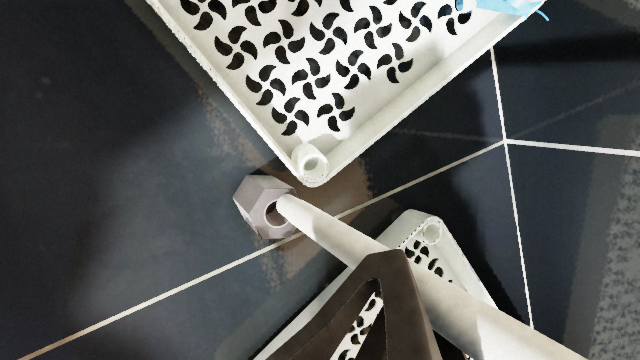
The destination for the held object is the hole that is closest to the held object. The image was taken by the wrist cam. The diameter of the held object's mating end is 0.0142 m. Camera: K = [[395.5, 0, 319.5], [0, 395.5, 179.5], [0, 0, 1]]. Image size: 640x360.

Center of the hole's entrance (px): (278, 213)
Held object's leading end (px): (285, 204)
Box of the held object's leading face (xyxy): [275, 193, 295, 214]
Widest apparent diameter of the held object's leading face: 22 px
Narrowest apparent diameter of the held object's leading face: 19 px
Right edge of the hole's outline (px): (290, 212)
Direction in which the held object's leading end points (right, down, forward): [-0.45, -0.19, 0.87]
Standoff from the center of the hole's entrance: 0.8 mm
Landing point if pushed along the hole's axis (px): (285, 203)
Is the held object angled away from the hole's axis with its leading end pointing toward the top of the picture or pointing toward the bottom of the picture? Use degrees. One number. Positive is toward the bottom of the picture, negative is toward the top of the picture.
-2
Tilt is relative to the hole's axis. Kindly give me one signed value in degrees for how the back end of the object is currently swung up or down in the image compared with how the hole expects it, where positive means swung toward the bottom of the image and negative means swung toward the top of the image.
+2°
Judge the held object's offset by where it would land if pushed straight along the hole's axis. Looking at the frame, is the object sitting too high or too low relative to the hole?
Too high
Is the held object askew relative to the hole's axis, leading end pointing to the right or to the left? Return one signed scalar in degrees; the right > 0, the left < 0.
-4
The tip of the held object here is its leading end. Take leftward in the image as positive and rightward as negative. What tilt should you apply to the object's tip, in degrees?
-4°
